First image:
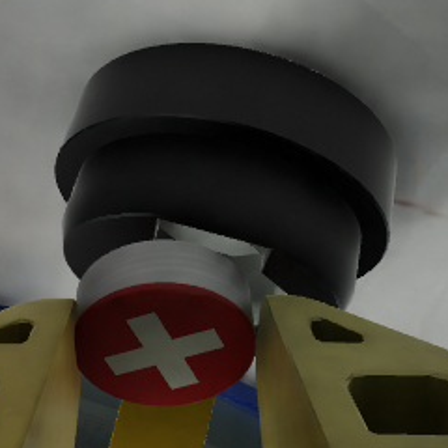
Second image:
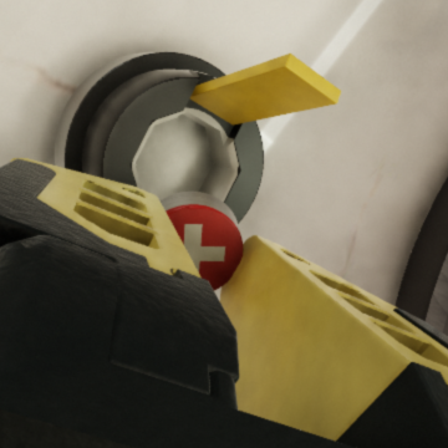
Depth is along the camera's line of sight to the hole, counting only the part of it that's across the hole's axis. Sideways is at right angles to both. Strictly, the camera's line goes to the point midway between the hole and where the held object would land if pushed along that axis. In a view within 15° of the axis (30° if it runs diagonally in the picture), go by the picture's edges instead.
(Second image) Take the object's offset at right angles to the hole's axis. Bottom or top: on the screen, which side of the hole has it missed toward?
bottom
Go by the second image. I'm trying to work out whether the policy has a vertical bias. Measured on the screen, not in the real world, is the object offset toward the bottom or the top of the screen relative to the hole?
Bottom
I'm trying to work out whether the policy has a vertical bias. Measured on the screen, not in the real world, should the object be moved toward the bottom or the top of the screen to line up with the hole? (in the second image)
Top
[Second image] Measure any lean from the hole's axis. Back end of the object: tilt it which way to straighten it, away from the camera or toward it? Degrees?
Away from the camera, 12°
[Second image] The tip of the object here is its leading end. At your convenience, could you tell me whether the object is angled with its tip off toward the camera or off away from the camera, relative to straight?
Away
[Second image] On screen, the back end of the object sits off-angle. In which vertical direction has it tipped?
Down
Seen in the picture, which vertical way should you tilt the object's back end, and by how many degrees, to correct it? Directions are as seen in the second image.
Up, 20°
